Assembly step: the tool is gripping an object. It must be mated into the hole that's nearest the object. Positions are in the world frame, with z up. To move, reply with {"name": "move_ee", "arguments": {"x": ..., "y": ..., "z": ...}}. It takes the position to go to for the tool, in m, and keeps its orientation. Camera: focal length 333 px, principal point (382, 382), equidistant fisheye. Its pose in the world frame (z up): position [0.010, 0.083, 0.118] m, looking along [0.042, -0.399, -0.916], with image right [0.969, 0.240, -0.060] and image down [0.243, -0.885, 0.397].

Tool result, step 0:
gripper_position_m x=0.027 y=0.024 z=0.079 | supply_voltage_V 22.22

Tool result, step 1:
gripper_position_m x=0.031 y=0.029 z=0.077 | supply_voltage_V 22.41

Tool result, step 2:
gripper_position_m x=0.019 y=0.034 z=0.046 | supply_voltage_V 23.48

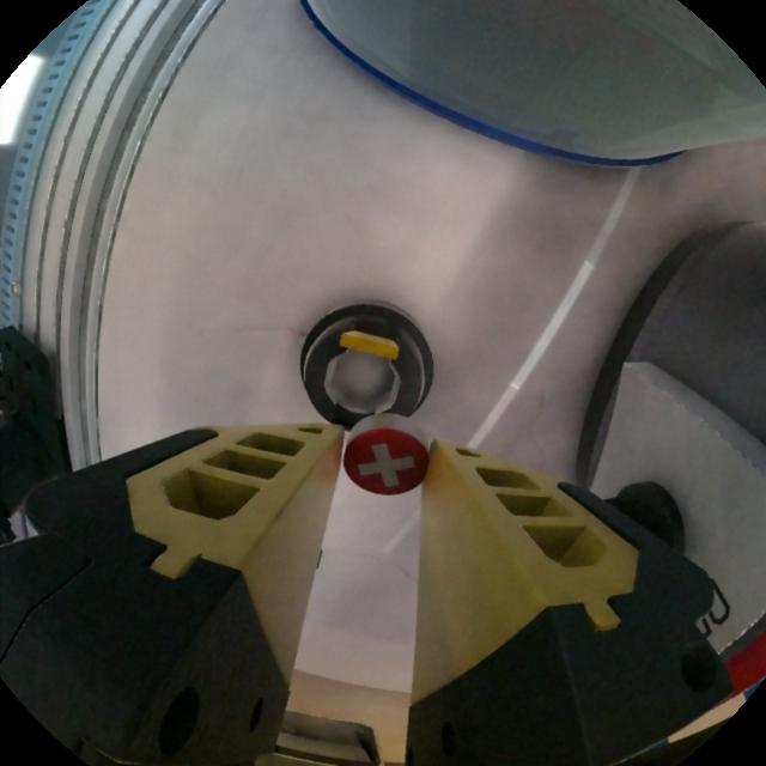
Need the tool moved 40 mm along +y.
{"name": "move_ee", "arguments": {"x": 0.019, "y": 0.074, "z": 0.046}}

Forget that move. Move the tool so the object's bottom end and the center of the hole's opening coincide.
{"name": "move_ee", "arguments": {"x": 0.008, "y": 0.034, "z": 0.015}}

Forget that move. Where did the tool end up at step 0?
x=0.027 y=0.024 z=0.079

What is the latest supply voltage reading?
23.48 V

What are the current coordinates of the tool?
x=0.019 y=0.034 z=0.046
